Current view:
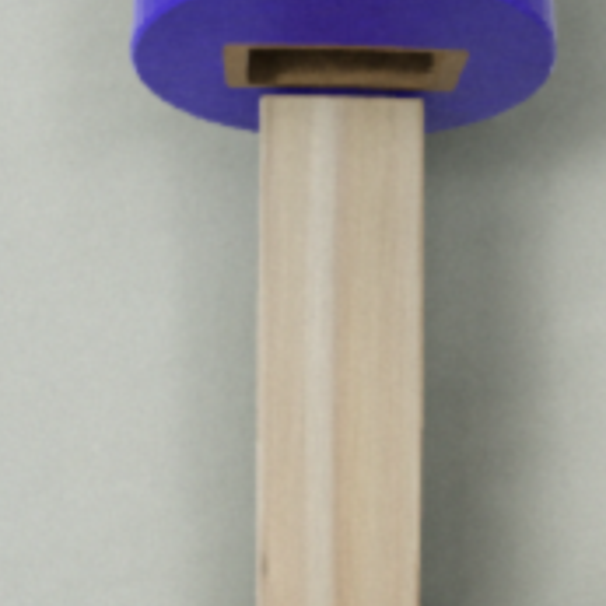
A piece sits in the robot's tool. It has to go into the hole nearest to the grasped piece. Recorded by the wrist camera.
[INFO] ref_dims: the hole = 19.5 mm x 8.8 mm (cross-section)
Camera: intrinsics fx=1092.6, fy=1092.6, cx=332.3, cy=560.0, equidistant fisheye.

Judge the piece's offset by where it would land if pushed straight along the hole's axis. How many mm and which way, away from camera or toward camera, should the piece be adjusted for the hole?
8.0 mm toward the camera.
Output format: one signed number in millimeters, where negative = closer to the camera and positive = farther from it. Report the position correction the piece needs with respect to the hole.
-8.0
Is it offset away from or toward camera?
Away
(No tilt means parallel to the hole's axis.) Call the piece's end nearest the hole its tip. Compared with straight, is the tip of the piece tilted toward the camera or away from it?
The tip is tilted 5.6° toward the camera.
